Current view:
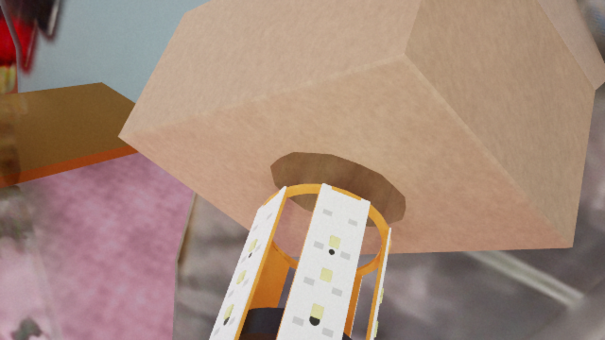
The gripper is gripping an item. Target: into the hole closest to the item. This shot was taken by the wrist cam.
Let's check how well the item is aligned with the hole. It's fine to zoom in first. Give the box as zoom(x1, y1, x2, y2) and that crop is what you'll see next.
zoom(190, 0, 530, 340)
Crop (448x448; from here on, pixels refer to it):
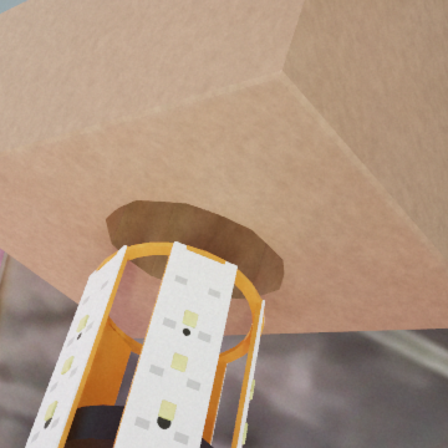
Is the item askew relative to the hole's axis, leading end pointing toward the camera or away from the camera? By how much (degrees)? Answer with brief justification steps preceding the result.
If it were straight, the item would be seen about 68° from end-on
It's seen about 49° from end-on
Its rear end leans 68 - 49 = 19° toward the camera, so its leading end points away from the camera
Answer: Away, 19°
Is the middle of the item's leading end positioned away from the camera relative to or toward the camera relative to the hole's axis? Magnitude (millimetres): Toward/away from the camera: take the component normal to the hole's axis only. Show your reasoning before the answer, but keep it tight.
Leading end at (176, 306), hole at (193, 253)
Gap along the axis ≈ 13.0 mm
Pushed straight in, it lands at (193, 256)
Its miss has a component of 3.3 px away from the camera
Scale that way ≈ 1.94 px/mm
Offset = 3.3 / 1.94 = 1.7 mm
Answer: Away, 1.7 mm
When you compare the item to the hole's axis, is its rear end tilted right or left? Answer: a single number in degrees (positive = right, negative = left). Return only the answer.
+3
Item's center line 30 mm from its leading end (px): (146, 419)
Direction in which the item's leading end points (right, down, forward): [0.22, -0.67, 0.71]
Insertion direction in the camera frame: [0.31, -0.84, 0.45]
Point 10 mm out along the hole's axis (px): (180, 291)
